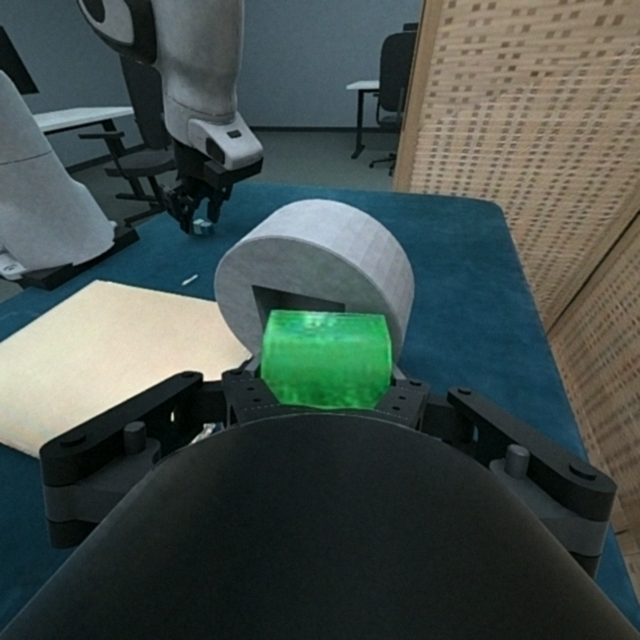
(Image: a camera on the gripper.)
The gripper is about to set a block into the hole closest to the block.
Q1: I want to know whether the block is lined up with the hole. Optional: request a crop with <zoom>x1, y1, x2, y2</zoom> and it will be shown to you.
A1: <zoom>220, 150, 530, 460</zoom>
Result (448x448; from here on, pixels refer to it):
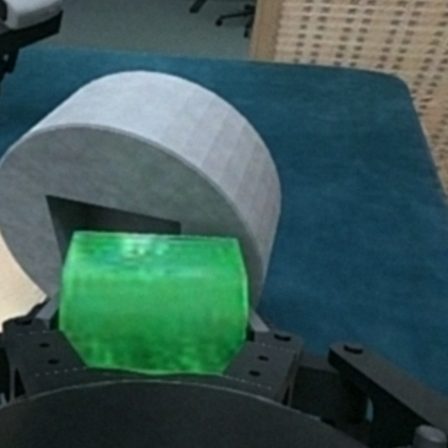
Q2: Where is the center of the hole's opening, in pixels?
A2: [116, 258]
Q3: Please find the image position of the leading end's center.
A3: [152, 292]
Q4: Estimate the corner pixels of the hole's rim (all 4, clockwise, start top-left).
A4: [44, 194], [181, 222], [179, 316], [68, 285]
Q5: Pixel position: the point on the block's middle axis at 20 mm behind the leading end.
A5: [151, 327]
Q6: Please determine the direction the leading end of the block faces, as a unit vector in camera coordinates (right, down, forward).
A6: [0.03, -0.59, 0.81]
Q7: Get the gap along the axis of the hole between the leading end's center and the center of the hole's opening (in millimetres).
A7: 15.6
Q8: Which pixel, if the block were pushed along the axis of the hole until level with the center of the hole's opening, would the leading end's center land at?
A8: [164, 267]
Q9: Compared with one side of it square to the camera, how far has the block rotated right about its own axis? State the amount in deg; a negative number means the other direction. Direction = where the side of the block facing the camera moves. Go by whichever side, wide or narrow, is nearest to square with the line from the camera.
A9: 1.5
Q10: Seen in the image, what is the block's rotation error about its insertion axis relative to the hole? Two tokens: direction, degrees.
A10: clockwise 3.1
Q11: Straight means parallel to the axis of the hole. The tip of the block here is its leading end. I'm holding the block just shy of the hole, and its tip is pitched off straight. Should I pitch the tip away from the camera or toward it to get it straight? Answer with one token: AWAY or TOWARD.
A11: TOWARD
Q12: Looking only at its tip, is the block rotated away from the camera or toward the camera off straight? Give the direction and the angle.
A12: Away from the camera, 14.0°
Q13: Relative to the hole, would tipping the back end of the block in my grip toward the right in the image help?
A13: No
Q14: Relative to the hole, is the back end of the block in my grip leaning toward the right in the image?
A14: Yes
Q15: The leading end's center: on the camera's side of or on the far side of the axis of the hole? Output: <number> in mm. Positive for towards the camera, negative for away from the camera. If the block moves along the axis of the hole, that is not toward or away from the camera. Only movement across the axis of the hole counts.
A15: 11.5
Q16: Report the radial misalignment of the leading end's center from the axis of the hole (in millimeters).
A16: 24.2
